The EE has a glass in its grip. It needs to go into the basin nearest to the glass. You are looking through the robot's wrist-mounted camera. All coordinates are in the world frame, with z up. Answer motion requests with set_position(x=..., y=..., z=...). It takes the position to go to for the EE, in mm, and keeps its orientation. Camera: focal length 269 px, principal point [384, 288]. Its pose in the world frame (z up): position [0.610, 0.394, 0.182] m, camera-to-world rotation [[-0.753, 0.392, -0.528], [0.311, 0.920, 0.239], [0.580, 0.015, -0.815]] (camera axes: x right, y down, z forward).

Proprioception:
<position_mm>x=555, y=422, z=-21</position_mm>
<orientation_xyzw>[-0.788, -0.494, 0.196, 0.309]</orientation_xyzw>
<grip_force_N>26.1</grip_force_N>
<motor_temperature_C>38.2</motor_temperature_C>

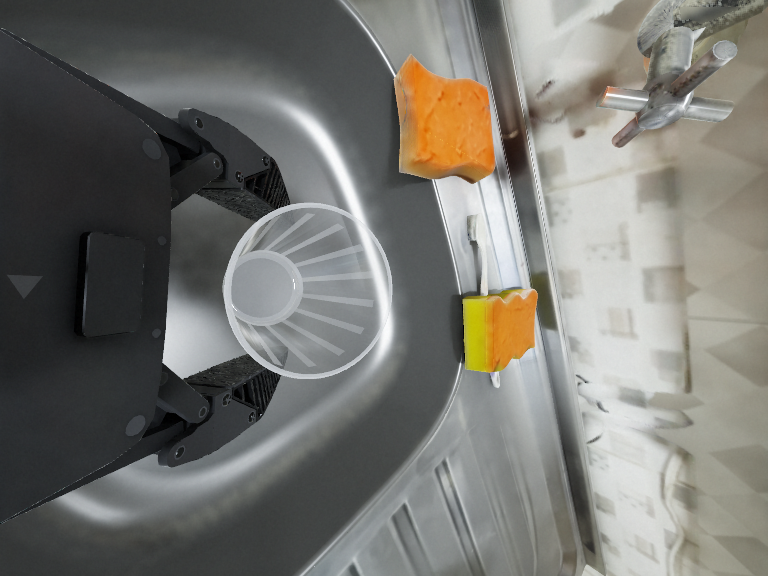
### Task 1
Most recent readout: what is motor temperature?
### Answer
38.2 C
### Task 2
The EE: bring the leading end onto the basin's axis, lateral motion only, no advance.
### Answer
set_position(x=575, y=410, z=-21)
